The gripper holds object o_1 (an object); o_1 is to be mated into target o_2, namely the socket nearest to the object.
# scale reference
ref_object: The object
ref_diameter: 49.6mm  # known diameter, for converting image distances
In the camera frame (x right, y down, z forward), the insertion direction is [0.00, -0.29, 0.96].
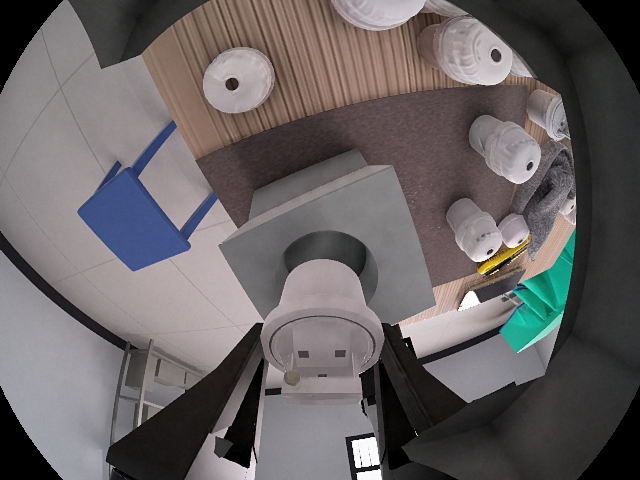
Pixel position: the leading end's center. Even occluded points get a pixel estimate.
[322, 291]

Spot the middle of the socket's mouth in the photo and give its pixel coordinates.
[327, 281]

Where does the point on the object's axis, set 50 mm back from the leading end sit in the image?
[322, 376]

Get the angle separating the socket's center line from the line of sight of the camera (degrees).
26.8 deg

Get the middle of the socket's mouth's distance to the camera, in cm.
12.8 cm

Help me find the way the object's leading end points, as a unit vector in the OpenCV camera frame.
[0.01, -0.46, 0.89]

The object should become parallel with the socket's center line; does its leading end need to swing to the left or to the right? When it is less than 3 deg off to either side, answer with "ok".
ok

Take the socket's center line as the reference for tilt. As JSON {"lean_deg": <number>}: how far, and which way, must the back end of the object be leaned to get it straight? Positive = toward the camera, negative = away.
{"lean_deg": 10.3}

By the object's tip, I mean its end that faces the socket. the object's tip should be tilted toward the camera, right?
no

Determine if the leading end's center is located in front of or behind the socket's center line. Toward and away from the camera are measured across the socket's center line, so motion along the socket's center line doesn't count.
Behind

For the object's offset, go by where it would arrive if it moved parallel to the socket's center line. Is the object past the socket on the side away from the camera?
Yes
